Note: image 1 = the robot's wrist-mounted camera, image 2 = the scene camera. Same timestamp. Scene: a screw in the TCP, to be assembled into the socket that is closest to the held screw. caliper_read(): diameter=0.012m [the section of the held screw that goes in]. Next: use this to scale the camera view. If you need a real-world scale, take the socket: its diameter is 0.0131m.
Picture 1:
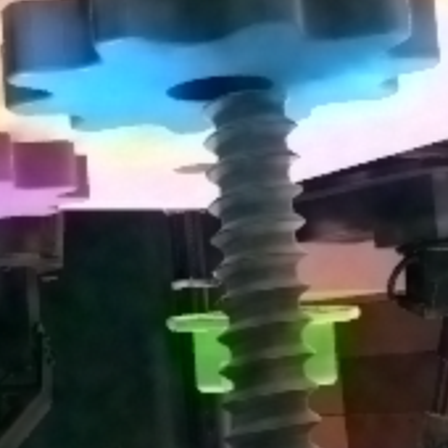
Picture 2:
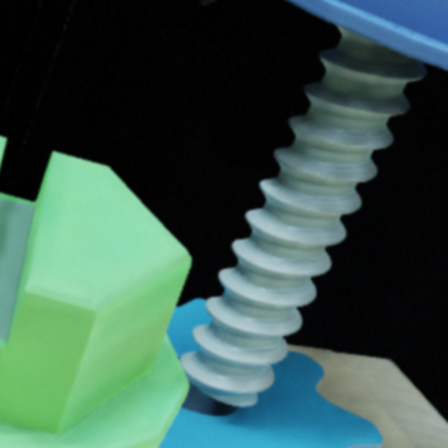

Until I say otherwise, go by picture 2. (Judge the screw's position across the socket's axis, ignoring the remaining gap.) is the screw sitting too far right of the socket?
yes

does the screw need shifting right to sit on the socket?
no

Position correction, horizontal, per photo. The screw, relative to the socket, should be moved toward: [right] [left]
Left

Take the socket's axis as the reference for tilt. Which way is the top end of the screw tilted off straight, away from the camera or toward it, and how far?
Away from the camera, 4.1 degrees

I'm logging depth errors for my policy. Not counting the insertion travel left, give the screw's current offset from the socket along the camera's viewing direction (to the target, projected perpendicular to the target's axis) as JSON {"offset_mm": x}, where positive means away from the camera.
{"offset_mm": -0.9}
